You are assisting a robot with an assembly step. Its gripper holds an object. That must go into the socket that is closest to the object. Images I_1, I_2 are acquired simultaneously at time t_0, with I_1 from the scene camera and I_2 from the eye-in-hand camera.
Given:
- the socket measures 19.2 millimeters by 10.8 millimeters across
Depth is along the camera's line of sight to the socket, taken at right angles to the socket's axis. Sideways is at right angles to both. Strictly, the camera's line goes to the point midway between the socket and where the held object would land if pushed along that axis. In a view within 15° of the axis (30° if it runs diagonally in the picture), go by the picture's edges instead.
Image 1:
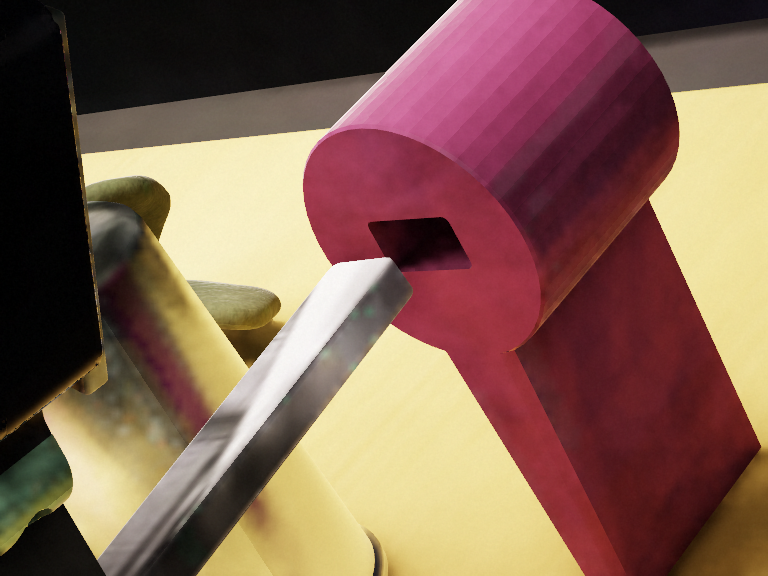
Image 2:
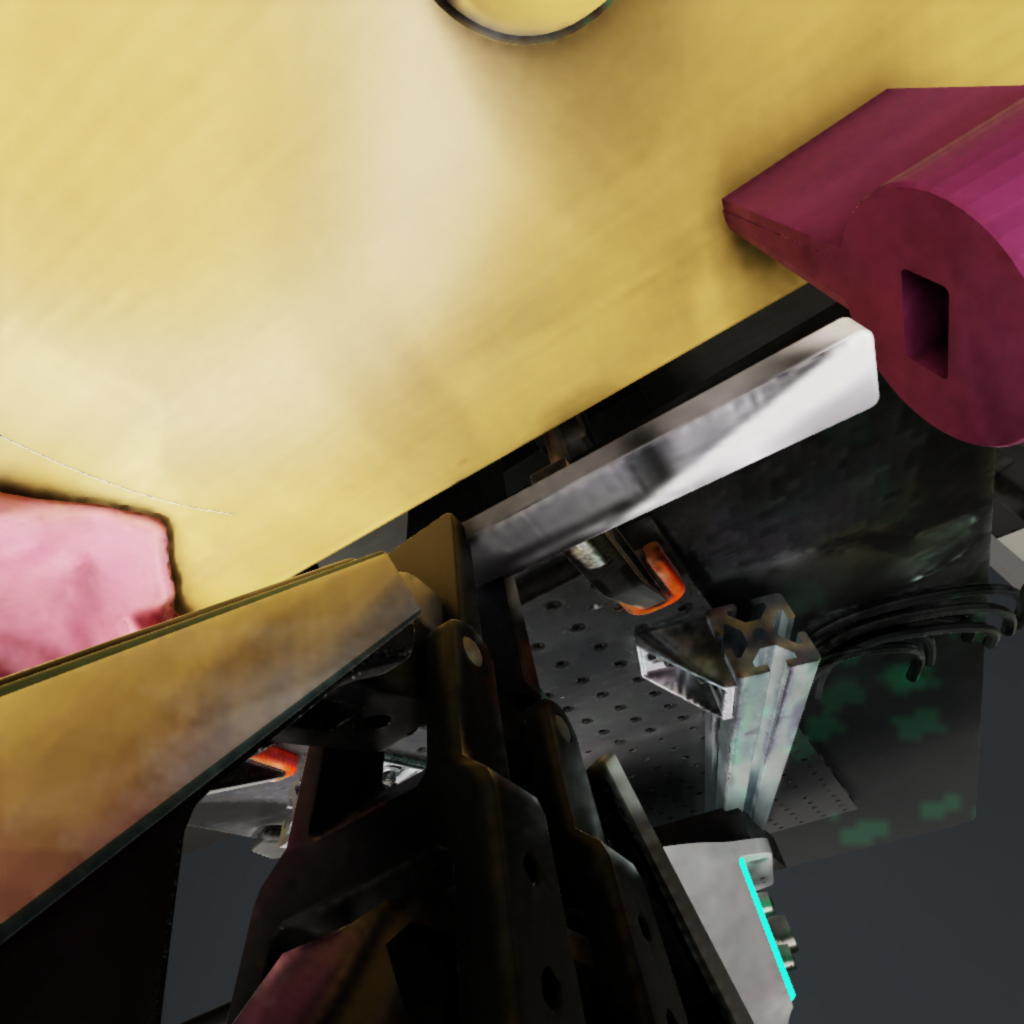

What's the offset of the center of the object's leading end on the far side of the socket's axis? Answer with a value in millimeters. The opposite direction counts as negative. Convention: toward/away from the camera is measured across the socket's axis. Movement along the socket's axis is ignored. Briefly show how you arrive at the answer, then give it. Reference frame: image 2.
Image 2: leading end at (869, 356), socket at (924, 325)
Image 1: leading end at (376, 273), socket at (419, 245)
Let g be the gap along the axis, d the offset away from image 2's camera, and s the offset downward in image 2
s ≈ 0.2 mm
In image 2 it looks 8.3 mm out along the axis: 0.9 g + 0.43 d = 8.3
In image 1 it looks -2.1 mm across the axis (right is positive): 0.97 d - 0.23 s = -2.1
Solving: g = 10.2 mm, d = -2.1 mm
=> -2.1
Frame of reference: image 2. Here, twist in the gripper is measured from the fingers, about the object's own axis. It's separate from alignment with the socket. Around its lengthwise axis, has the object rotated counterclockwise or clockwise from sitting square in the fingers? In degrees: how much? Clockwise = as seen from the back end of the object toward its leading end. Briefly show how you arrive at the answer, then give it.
Across its leading end, its midline runs from (861, 318) to (876, 389)
Square in the fingers, that would run from (860, 318) to (876, 390)
So it's rolled about 2° clockwise
=> clockwise, 2°
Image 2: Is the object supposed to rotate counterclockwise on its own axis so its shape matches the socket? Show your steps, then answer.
Across its leading end, its midline runs from (861, 318) to (876, 389)
Matched to the socket, that would run from (863, 320) to (873, 387)
So it's rolled about 5° counterclockwise
=> no
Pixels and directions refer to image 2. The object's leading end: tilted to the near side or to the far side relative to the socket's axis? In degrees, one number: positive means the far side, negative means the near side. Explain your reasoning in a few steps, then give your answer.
If it were straight, the object would be seen about 69° from end-on
It's seen about 72° from end-on
Its back end leans 72 - 69 = 3° to the far side, so its leading end points to the near side
=> -3
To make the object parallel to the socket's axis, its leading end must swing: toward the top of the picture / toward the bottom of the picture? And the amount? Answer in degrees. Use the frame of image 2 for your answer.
up, 1°
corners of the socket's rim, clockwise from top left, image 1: (365, 222), (445, 216), (474, 268), (393, 272)
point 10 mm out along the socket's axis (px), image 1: (386, 281)
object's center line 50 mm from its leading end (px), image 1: (212, 481)
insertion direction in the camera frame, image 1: [0.56, -0.61, 0.57]
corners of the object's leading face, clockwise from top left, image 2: (848, 311), (874, 327), (888, 399), (864, 380)
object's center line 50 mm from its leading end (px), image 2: (612, 484)
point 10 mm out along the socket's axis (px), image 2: (864, 357)
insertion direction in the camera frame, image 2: [0.84, -0.46, -0.29]
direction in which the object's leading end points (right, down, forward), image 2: [0.83, -0.43, -0.35]
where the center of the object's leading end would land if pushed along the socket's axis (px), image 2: (931, 323)
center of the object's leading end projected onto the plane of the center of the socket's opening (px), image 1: (409, 237)
